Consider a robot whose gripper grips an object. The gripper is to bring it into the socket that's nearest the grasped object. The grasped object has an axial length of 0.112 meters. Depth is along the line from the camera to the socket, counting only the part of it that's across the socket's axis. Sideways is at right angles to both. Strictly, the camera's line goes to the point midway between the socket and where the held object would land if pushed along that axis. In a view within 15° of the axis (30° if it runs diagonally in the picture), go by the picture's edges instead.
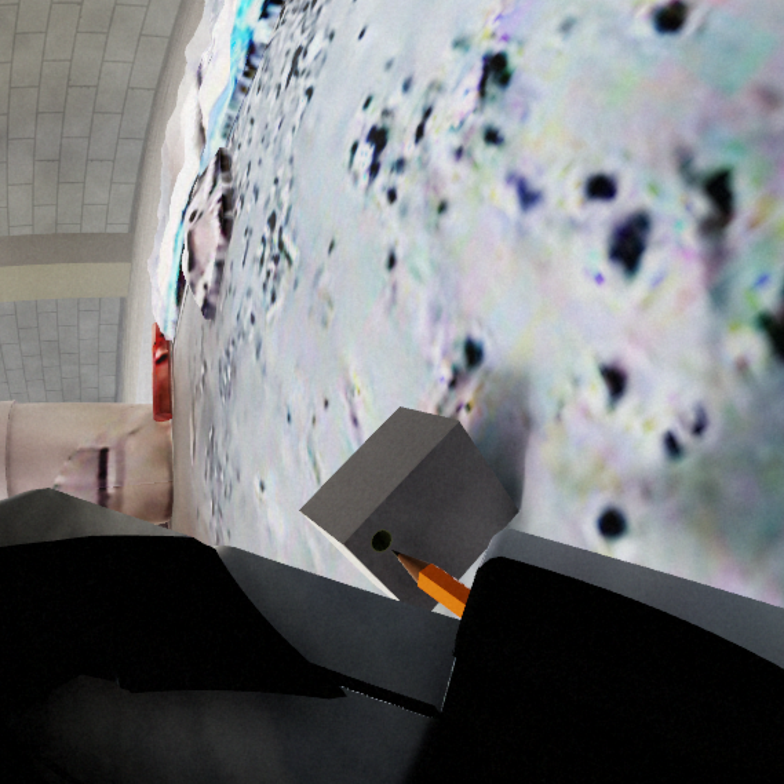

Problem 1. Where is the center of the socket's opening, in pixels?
(381, 540)
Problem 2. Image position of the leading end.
(392, 550)
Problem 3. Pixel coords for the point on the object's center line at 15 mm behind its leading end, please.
(424, 573)
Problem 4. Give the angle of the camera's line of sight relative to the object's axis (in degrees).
43.1
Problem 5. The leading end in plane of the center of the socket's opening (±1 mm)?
yes
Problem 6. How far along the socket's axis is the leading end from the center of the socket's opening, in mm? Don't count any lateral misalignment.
0.1 mm
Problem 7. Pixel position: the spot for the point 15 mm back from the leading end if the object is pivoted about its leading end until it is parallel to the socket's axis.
(420, 569)
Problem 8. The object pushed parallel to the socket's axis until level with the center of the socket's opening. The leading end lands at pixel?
(391, 550)
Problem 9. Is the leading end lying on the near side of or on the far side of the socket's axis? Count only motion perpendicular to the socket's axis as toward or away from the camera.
far side
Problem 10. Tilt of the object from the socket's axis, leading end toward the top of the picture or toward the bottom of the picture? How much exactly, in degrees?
1.2° up
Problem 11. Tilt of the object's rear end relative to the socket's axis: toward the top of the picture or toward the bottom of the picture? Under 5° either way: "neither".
neither
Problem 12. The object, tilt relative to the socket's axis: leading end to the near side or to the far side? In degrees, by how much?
7.2° to the near side
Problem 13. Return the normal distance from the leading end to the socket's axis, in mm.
4.6
